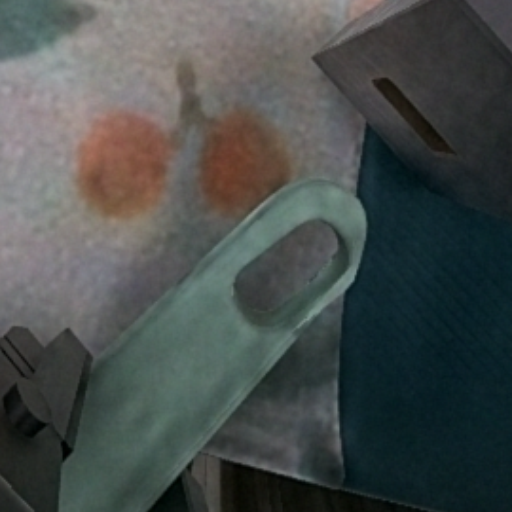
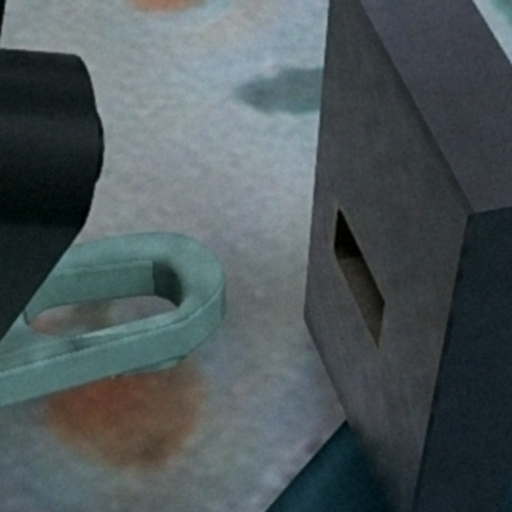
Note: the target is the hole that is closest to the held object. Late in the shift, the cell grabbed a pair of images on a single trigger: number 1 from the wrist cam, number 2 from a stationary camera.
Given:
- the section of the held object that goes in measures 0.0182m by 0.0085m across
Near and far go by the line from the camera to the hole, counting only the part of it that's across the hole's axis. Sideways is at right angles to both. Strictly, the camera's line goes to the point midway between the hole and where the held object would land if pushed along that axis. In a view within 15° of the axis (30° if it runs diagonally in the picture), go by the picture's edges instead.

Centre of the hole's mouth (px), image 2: (357, 275)
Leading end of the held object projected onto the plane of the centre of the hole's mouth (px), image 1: (425, 117)
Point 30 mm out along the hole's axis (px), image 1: (301, 224)

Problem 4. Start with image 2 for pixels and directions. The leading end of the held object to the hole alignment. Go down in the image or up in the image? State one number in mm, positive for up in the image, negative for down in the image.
-3.0

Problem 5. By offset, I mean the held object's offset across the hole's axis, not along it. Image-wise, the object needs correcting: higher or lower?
Lower
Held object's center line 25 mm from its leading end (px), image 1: (247, 296)
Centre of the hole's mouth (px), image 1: (411, 115)

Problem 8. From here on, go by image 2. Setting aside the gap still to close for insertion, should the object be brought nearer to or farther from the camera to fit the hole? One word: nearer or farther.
farther

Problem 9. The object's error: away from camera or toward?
Toward the camera.
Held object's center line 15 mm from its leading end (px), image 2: (113, 303)
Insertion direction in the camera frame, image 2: [0.94, -0.22, 0.27]
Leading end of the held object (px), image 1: (350, 192)
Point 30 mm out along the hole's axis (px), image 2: (148, 316)
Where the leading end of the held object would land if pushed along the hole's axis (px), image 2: (362, 252)
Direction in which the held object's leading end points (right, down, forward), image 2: [0.94, -0.24, 0.26]
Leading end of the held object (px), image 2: (223, 279)

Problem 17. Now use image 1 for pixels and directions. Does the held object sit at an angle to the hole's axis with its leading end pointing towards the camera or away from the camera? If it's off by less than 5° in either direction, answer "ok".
ok

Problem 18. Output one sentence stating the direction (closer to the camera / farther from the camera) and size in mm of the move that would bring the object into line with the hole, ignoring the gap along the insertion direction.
Move it 4.5 mm farther from the camera.

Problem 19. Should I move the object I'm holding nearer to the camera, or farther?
I should move it farther.
